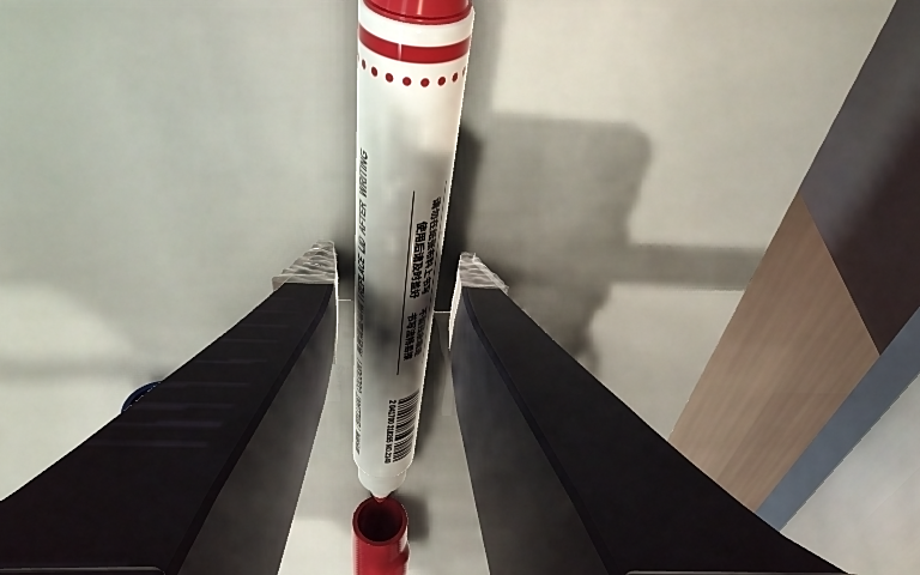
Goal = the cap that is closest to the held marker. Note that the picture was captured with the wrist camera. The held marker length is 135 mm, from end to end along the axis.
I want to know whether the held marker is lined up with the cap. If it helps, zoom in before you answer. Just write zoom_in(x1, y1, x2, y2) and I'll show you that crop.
zoom_in(280, 410, 440, 570)
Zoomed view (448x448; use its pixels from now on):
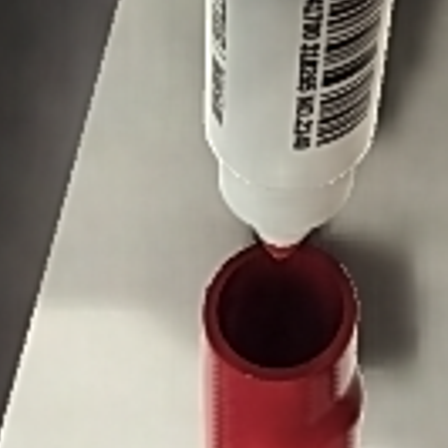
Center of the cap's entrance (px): (280, 308)
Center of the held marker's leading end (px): (280, 252)
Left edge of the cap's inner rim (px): (216, 307)
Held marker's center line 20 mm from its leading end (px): (289, 139)
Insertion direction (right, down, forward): [-0.11, 0.73, 0.68]
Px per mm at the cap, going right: 10.4
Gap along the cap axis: 6.6 mm
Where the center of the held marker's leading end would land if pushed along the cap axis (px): (278, 287)

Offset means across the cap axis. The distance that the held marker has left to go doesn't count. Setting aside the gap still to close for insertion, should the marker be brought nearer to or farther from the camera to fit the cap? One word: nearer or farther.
nearer

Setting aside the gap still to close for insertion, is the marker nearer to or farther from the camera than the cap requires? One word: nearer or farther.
farther

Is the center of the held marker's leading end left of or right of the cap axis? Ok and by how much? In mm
0.3 mm left

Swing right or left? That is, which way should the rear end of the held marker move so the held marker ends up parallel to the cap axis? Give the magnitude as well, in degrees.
1 degree left

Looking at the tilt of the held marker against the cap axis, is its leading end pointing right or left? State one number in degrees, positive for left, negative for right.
1

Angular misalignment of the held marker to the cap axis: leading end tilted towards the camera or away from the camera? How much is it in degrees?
1 degree away
